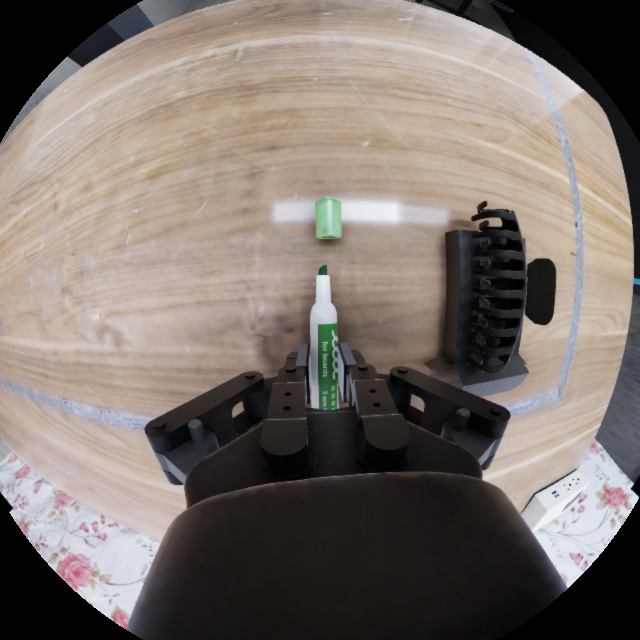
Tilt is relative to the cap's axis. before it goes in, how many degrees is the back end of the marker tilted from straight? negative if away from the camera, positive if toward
+5°
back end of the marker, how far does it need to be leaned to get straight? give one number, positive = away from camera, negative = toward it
+5°
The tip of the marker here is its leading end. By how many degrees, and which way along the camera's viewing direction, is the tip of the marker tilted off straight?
5° away from the camera
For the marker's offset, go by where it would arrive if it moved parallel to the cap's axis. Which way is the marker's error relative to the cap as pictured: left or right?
Left
